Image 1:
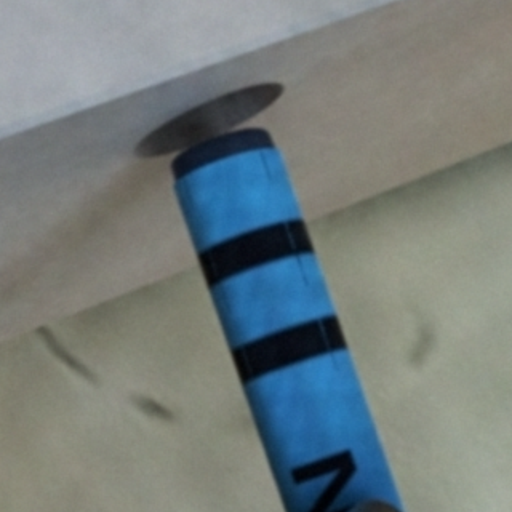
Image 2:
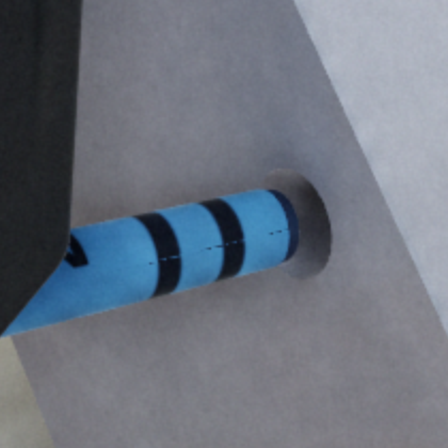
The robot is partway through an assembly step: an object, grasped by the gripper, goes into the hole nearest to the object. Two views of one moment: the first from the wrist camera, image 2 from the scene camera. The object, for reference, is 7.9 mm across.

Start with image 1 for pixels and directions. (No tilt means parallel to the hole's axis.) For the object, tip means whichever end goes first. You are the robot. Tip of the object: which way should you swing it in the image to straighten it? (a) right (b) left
b
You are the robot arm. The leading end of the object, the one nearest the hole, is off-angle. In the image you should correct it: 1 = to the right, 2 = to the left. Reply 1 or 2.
2
